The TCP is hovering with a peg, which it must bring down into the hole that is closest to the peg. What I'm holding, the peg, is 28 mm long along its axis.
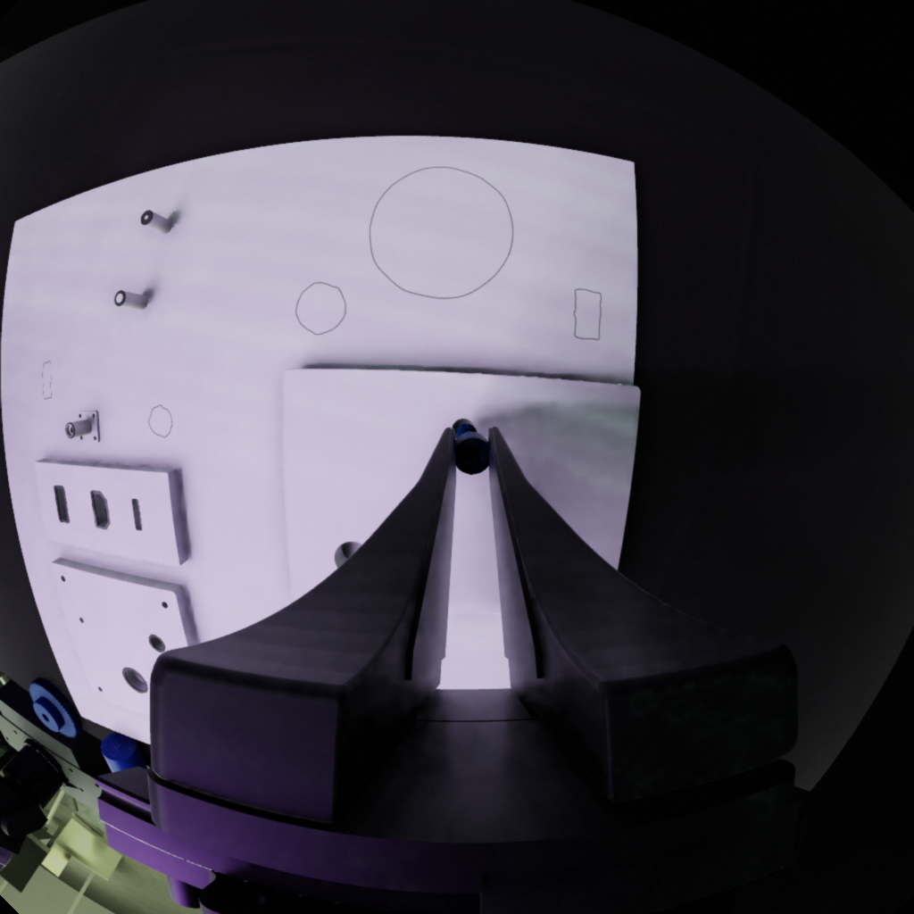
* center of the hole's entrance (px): (463, 429)
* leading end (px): (466, 433)
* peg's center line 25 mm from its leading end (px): (472, 453)
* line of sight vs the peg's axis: 16°
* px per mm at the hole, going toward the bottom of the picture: 2.5
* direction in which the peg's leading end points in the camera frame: [-0.05, -0.31, 0.95]
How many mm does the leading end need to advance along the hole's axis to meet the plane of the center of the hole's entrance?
Hard to tell when looking along the axis: roughly 8 to 26 mm. A look from the side would settle it.
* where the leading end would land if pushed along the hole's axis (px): (465, 430)
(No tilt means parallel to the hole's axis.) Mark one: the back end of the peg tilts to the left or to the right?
right
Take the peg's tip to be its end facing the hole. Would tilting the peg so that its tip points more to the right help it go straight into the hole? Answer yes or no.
yes
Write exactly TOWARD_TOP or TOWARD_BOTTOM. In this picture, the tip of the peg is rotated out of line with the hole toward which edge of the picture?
TOWARD_TOP
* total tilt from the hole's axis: 8°
